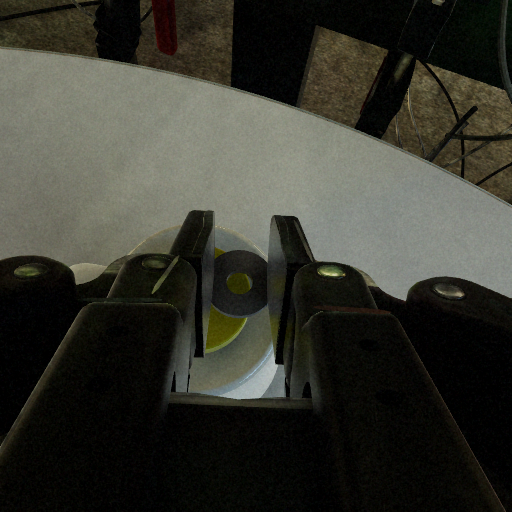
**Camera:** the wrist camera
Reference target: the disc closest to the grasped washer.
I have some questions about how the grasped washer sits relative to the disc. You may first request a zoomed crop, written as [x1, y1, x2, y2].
[60, 110, 360, 410]
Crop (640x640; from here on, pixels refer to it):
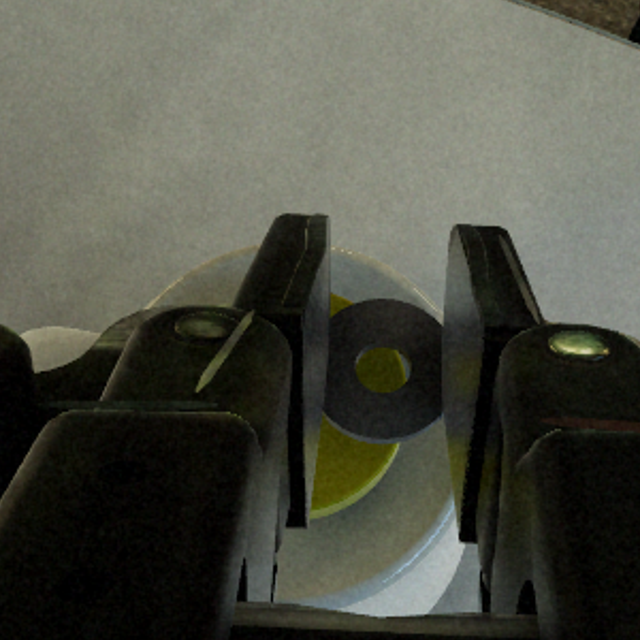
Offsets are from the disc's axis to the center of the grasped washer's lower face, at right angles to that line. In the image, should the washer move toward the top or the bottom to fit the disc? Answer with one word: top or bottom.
top
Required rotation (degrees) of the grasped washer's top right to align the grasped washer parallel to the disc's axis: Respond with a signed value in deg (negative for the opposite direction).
0
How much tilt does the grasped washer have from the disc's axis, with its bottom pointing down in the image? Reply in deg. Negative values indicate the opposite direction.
7
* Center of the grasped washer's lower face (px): (382, 372)
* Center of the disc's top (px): (292, 395)
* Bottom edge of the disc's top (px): (287, 513)
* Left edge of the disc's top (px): (173, 393)
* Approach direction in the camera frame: [-0.06, 0.31, 0.95]
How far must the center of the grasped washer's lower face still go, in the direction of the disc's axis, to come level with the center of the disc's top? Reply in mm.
Hard to tell from nearly end-on: probably 20 to 37 mm. A side view would help.
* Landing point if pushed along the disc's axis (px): (377, 422)
